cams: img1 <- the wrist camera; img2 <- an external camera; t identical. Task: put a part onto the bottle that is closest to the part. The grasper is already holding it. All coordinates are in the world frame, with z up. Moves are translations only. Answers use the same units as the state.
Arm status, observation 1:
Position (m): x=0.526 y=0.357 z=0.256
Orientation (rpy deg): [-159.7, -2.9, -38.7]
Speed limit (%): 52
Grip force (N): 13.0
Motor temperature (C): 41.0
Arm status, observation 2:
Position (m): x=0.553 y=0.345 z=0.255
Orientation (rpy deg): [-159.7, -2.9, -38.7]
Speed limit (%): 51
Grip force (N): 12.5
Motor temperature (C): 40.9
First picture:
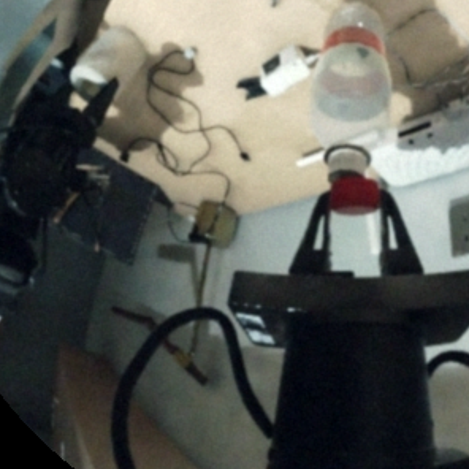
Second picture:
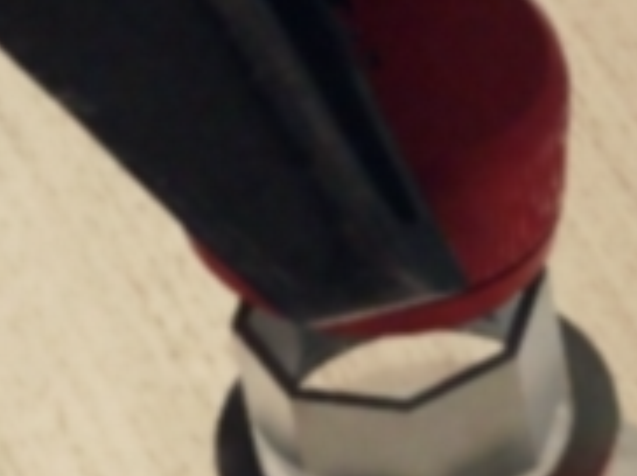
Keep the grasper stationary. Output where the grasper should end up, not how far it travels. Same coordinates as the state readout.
x=0.553 y=0.345 z=0.255

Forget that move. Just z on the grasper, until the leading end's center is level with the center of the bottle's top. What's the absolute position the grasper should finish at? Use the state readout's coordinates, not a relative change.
x=0.553 y=0.345 z=0.250

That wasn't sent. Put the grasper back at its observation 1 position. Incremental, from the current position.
x=-0.027 y=0.012 z=0.001

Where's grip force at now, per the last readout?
12.5 N
